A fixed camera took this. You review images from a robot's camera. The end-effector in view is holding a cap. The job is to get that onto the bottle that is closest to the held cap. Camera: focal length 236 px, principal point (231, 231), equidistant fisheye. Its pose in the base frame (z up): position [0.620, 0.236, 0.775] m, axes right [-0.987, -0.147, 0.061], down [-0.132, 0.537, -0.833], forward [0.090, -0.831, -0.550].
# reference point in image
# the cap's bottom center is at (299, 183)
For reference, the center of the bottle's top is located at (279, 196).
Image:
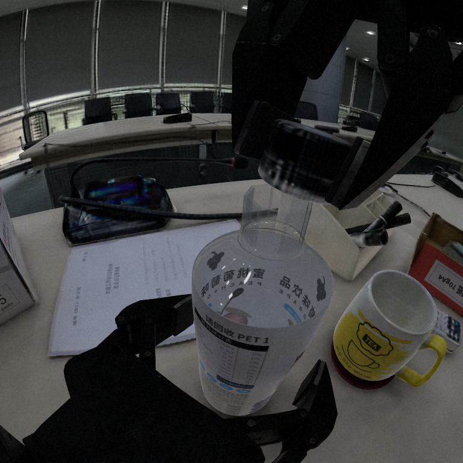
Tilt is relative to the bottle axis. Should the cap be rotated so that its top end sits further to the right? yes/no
no

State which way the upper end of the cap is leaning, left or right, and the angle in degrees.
Right, 8 degrees

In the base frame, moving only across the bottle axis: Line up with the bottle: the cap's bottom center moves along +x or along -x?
+x

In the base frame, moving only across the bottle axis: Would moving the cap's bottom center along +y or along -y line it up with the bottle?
+y

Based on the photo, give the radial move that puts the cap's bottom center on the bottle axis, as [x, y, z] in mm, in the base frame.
[6.7, 1.9, 0.0]

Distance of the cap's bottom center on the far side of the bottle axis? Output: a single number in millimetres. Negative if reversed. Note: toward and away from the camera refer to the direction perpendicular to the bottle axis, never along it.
3

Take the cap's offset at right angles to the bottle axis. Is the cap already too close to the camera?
No

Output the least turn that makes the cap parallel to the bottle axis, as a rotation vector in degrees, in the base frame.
[-1, 8, 0]
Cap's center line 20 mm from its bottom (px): (316, 131)
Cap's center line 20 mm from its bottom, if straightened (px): (308, 129)
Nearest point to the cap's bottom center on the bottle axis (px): (282, 182)
